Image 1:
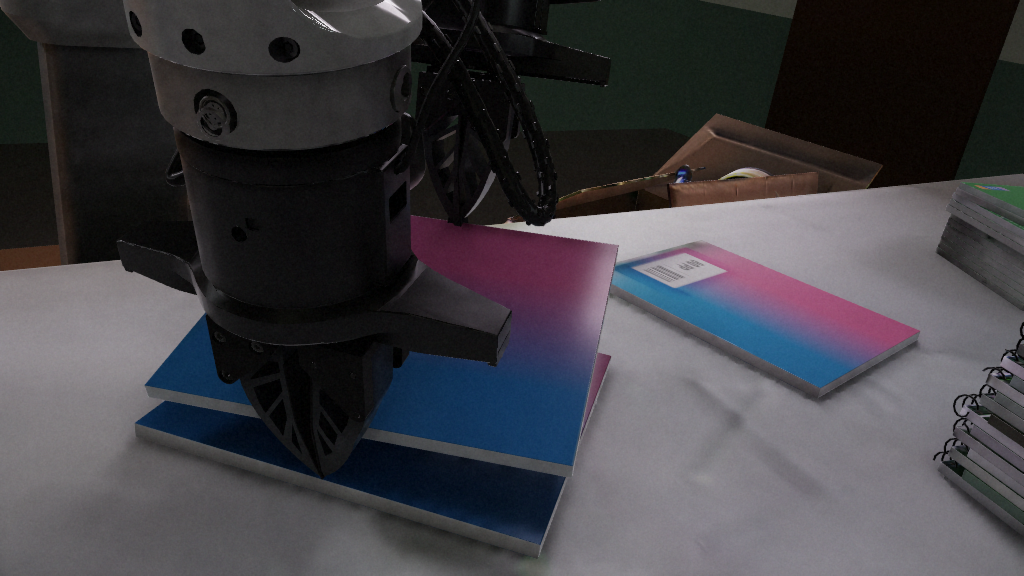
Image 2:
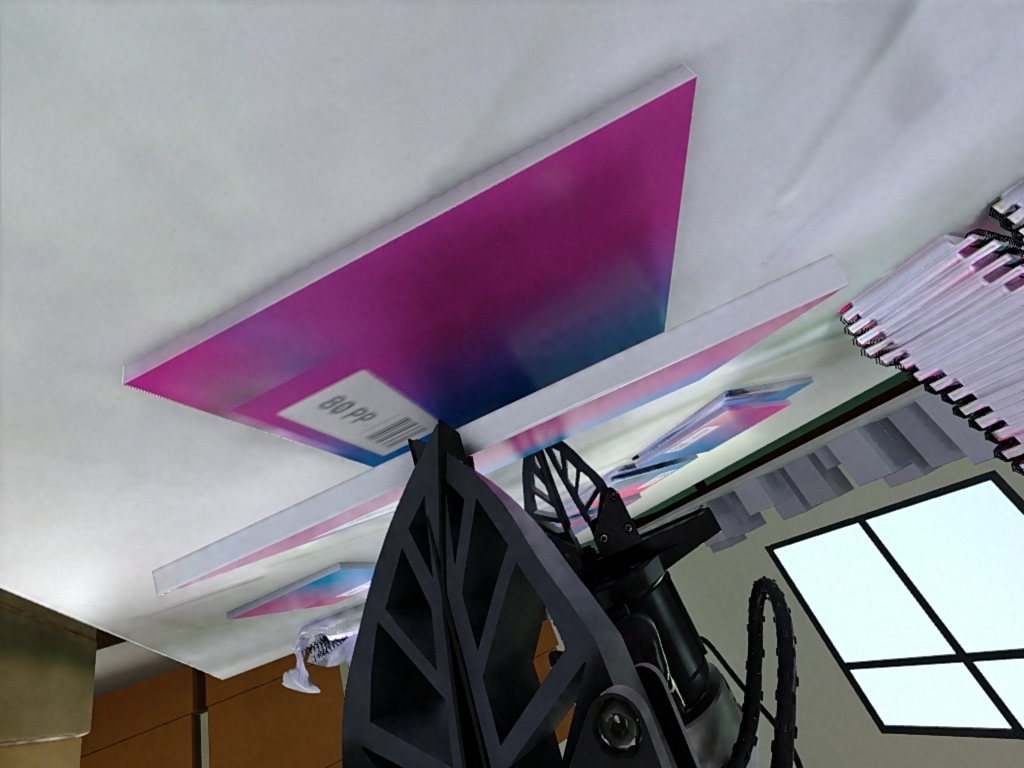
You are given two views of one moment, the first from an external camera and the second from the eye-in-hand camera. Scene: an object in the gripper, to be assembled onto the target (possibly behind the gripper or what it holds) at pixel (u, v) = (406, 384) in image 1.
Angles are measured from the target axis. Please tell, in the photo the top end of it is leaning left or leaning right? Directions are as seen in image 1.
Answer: left
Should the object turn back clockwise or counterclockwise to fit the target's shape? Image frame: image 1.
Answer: clockwise
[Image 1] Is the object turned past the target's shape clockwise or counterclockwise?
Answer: counterclockwise
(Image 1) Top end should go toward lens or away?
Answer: away
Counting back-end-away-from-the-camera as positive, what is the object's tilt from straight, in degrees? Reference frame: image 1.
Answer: -13 degrees
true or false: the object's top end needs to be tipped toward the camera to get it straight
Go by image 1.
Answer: false
